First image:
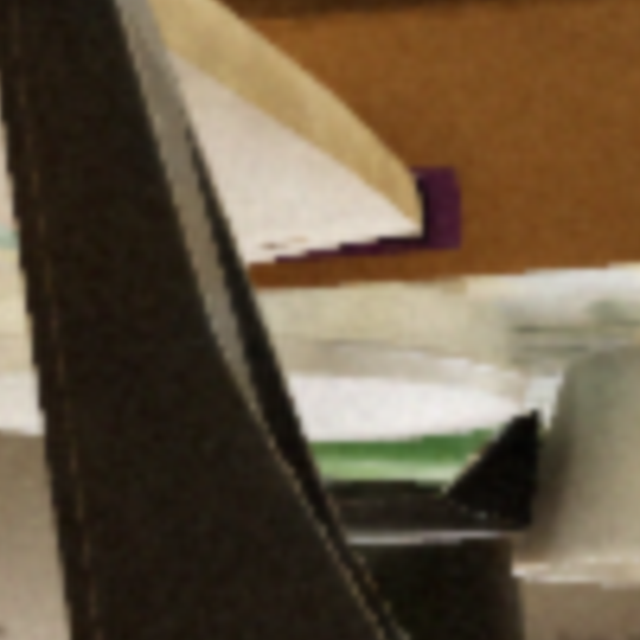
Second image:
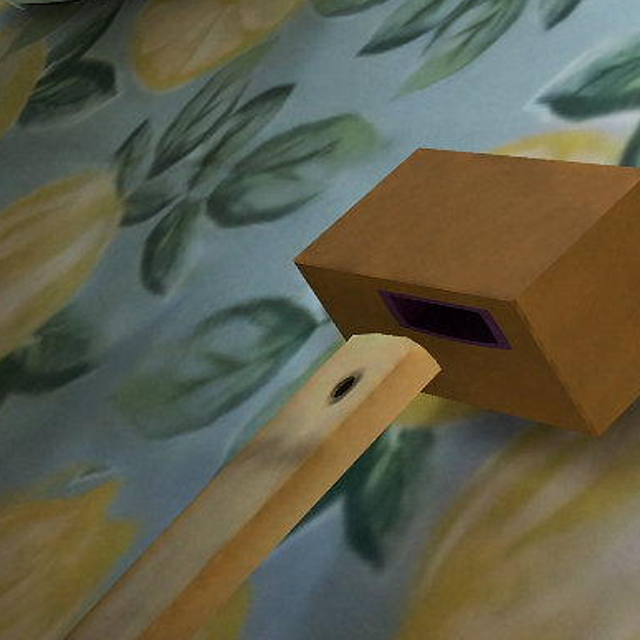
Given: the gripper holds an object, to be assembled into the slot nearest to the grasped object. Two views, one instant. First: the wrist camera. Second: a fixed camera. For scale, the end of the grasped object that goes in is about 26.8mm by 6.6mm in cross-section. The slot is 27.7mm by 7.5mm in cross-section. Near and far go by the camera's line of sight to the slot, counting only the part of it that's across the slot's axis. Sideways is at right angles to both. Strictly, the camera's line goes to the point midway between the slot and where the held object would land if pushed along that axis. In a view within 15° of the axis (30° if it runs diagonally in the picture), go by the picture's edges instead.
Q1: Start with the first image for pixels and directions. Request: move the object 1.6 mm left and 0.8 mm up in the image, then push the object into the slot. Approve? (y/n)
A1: No. Tilt the object's rear end 5 degrees down in the image, pivoting on its leading end. Twist it 8 degrees clockwise, as seen from its rear end. Then make that move, and push it straight in.
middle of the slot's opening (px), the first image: (302, 216)
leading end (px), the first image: (302, 224)
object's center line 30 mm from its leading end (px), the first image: (249, 200)
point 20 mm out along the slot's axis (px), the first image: (262, 217)
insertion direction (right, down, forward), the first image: [0.31, 0.06, 0.95]
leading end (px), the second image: (403, 345)
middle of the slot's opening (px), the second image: (443, 320)
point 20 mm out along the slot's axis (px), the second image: (361, 398)
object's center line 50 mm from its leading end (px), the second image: (196, 563)
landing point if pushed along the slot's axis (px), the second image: (435, 315)
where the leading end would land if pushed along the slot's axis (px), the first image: (317, 224)

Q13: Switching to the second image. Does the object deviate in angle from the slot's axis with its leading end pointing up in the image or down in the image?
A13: up

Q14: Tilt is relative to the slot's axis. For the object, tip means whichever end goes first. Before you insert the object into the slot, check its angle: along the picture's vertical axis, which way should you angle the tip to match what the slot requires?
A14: Down
